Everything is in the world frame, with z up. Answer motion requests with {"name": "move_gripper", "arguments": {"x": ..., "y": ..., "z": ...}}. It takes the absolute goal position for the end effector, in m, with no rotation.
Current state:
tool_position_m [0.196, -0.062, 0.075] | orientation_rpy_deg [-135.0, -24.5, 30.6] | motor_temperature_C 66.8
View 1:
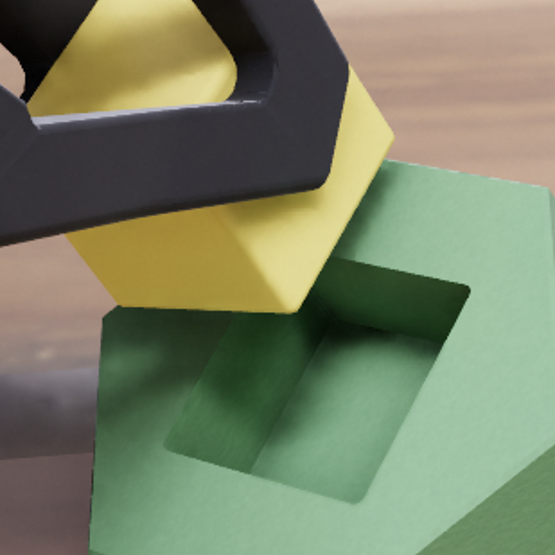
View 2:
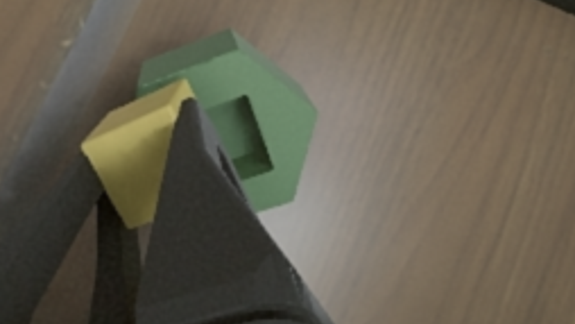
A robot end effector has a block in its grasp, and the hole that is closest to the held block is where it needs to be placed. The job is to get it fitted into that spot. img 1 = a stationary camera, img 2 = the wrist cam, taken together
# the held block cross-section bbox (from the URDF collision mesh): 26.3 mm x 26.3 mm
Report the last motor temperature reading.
66.8 C
